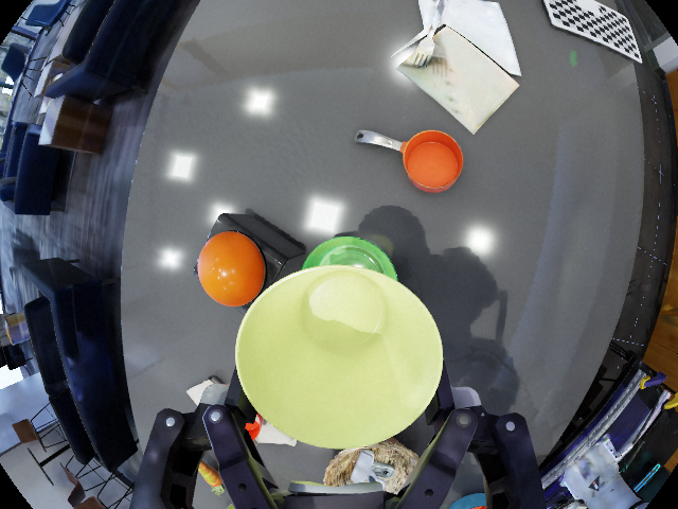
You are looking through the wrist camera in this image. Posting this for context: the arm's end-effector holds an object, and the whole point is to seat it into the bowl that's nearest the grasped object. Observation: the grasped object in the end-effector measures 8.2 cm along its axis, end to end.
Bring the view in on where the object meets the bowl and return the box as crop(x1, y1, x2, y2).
crop(220, 180, 470, 430)
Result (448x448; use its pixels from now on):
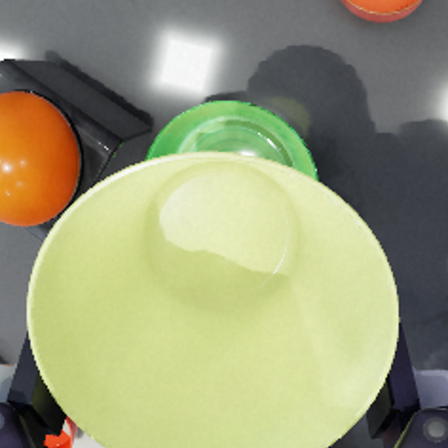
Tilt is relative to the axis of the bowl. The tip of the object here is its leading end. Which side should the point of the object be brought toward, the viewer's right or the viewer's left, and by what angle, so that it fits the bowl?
The viewer's right, 7°
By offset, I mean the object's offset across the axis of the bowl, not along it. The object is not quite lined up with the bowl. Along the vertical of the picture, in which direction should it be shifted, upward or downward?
Downward
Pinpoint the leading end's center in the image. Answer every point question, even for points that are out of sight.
[221, 236]
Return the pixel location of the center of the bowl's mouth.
[228, 190]
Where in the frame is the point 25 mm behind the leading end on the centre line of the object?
[218, 257]
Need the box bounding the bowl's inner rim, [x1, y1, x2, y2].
[143, 102, 316, 272]
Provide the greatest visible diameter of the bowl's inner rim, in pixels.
175
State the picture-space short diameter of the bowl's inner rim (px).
167
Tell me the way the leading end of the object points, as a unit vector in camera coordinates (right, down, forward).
[0.04, -0.06, 1.00]
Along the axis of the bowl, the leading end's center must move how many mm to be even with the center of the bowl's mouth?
Hard to tell when looking along the axis: about 141 to 174 mm. A look from the side would settle it.
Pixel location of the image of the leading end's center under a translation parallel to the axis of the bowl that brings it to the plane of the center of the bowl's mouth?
[253, 169]
